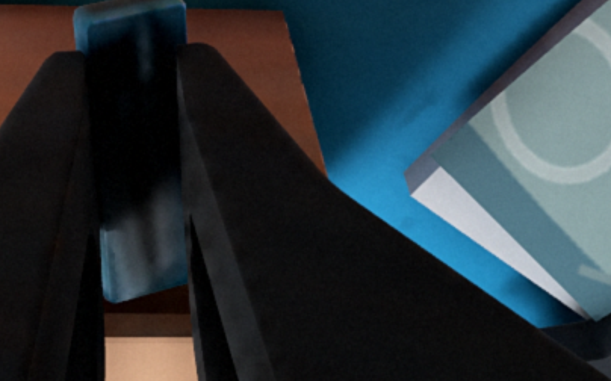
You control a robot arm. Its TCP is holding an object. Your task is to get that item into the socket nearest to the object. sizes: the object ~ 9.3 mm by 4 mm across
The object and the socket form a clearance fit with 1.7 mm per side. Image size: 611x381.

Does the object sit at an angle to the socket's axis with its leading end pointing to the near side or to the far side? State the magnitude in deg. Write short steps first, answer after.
Leading end at (147, 285)
20 mm back along its center line: (135, 99)
If it were straight, that would be at (157, 100)
The difference has a component of 1.2 px to the far side
At about 5.83 px/mm, that's 1.2 / 5.83 = 0.2 mm
Its back end leans asin(0.2 / 20) = 1° that way, so its leading end points to the near side
=> 1° to the near side

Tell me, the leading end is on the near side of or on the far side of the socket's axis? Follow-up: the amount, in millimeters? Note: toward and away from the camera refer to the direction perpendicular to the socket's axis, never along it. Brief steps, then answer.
Leading end at (147, 285), socket at (150, 289)
Gap along the axis ≈ 2.9 mm
Pushed straight in, it lands at (146, 308)
Its miss has a component of 19.5 px to the near side
Scale that way ≈ 6.41 px/mm
Offset = 19.5 / 6.41 = 3.0 mm
=> 3.0 mm to the near side

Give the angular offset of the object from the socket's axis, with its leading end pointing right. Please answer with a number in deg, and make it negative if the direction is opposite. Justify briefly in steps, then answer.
Leading end at (147, 285)
20 mm back along its center line: (135, 99)
If it were straight, that would be at (157, 100)
The difference has a component of 22.0 px left
At about 11.63 px/mm, that's 22.0 / 11.63 = 1.9 mm
Its back end leans asin(1.9 / 20) = 5° that way, so its leading end points right
=> 5

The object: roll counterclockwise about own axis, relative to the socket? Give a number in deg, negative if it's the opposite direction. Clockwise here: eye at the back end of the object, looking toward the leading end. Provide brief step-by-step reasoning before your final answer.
Across its leading end, its midline runs from (101, 297) to (193, 272)
Matched to the socket, that would run from (98, 288) to (196, 281)
So it's rolled about 18° counterclockwise
=> 18

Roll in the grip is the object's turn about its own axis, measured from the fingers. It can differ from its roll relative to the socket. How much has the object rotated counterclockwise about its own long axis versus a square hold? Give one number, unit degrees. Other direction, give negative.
19
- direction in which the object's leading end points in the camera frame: [0.04, 0.82, 0.57]
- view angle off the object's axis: 53°
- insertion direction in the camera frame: [-0.06, 0.82, 0.58]
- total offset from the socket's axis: 3.1 mm
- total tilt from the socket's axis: 5°
